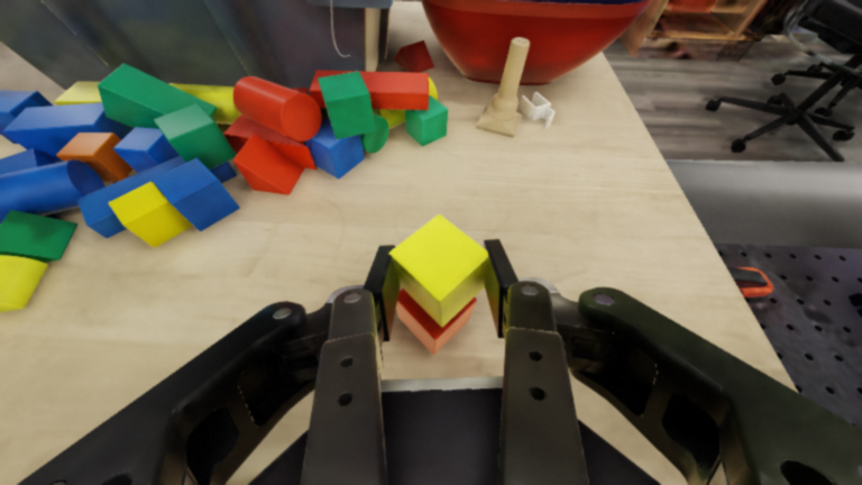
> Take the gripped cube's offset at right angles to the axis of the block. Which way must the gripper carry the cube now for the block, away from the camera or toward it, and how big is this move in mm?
Toward the camera, 3 mm.
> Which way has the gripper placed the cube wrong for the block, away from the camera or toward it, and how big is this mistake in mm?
Away from the camera, 3 mm.
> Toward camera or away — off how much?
3 mm away from the camera.
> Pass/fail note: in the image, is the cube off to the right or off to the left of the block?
Off to the right
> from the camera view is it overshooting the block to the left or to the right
to the right
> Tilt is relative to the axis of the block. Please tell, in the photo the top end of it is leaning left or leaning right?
left
